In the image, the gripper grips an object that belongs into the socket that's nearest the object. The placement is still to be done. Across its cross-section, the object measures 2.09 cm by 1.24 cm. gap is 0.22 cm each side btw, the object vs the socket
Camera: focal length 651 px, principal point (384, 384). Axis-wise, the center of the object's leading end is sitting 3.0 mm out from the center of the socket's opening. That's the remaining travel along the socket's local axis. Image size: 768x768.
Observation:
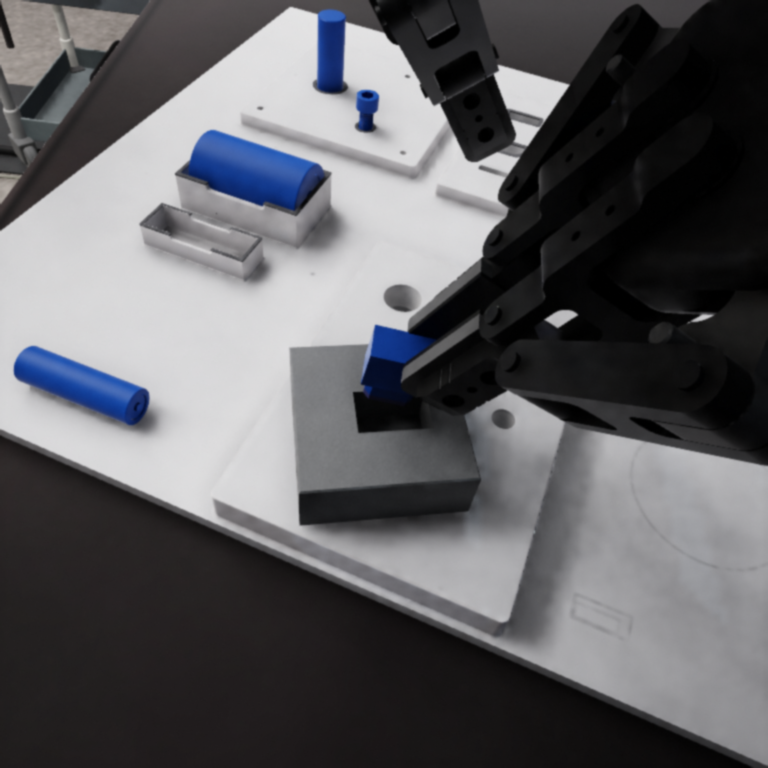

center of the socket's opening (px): (392, 409)
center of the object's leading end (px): (387, 392)
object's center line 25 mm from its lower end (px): (405, 348)
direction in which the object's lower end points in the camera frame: [-0.21, 0.55, 0.81]
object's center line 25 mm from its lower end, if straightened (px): (395, 343)
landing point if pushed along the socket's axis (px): (386, 397)

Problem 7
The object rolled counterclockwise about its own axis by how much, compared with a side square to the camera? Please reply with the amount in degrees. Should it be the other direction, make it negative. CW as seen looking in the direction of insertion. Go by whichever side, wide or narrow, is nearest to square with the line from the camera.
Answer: 12

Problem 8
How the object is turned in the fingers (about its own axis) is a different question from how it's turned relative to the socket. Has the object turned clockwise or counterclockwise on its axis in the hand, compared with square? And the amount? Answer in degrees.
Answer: 0°

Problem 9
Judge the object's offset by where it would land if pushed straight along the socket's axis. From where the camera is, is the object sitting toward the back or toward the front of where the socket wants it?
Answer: back

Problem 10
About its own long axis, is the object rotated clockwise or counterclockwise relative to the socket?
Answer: clockwise

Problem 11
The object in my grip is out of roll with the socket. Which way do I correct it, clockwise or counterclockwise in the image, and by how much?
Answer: Counterclockwise, by 14°.

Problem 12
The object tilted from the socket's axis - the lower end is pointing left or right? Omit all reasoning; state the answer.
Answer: left

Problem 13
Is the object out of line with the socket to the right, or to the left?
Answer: left

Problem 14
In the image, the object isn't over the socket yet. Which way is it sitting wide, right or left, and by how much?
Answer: Left, 2.7 mm

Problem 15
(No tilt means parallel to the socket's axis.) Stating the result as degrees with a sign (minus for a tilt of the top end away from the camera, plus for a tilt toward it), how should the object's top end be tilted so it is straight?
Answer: -3°

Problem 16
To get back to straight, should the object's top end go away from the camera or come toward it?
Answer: Away
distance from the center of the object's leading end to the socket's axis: 5.4 mm
